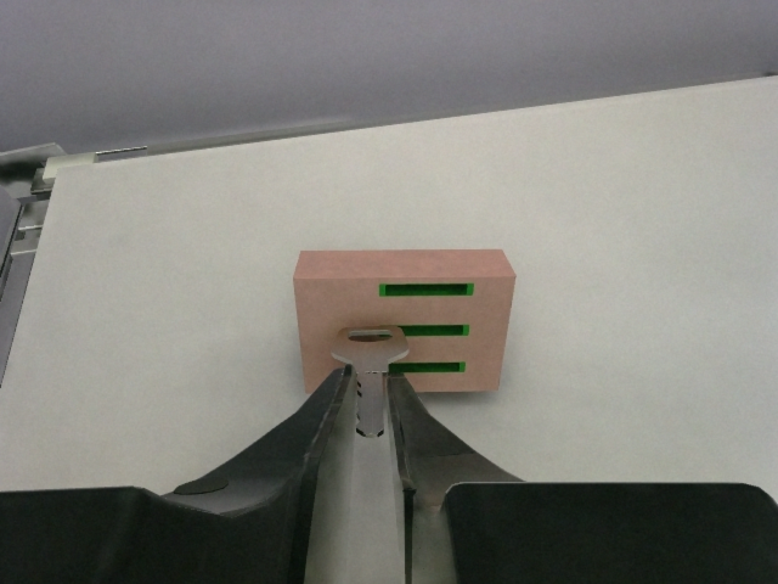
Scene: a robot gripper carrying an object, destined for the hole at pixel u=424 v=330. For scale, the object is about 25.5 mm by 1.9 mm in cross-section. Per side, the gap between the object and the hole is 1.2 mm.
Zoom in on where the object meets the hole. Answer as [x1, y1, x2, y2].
[200, 200, 520, 520]
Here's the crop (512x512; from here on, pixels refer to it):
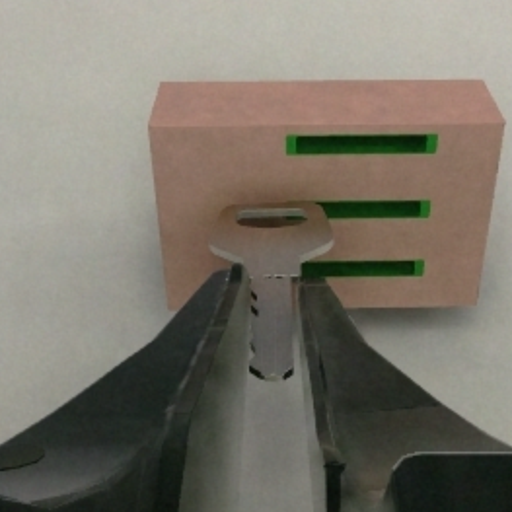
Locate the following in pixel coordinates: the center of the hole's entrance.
(358, 209)
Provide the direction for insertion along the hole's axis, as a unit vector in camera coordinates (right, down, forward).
[-0.03, -0.50, 0.86]
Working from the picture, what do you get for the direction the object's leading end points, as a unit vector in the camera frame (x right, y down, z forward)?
[-0.03, -0.48, 0.88]
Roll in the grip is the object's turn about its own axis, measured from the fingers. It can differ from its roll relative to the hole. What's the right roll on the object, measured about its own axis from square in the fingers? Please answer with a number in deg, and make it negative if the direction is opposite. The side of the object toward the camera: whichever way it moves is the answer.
1
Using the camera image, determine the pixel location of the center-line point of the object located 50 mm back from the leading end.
(270, 377)
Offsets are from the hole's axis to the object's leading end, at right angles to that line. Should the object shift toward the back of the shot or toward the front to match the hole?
Toward the back
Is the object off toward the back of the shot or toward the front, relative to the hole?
Toward the front
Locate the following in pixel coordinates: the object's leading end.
(271, 206)
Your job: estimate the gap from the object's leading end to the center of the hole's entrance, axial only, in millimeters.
2.9 mm
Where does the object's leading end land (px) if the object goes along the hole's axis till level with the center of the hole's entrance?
(272, 198)
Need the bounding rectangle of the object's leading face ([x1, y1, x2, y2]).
[223, 200, 319, 211]
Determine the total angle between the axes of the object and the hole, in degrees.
1°
